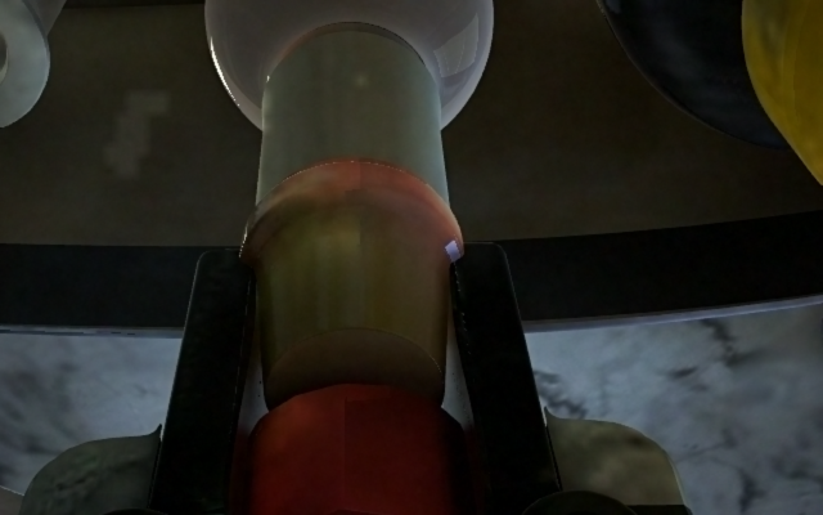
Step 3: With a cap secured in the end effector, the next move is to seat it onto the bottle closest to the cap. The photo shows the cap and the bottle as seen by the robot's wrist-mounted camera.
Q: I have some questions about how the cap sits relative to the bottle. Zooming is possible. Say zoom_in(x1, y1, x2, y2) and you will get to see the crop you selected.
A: zoom_in(190, 135, 570, 515)
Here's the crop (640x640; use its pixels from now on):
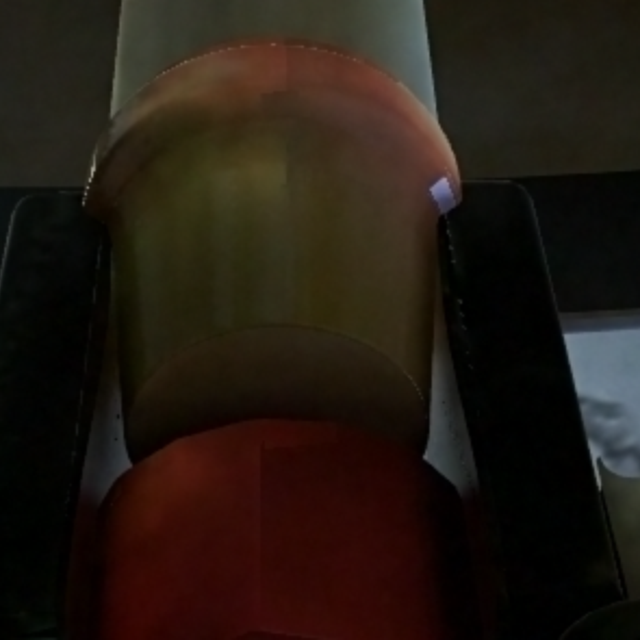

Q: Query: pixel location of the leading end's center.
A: (281, 554)

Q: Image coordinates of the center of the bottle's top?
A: (277, 437)

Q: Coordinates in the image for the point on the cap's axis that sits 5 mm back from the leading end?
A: (283, 621)

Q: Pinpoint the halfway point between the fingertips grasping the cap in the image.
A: (278, 281)

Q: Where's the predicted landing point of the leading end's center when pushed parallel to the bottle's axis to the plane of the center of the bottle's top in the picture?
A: (281, 521)

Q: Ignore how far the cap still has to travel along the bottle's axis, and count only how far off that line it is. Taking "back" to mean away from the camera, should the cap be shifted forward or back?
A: forward
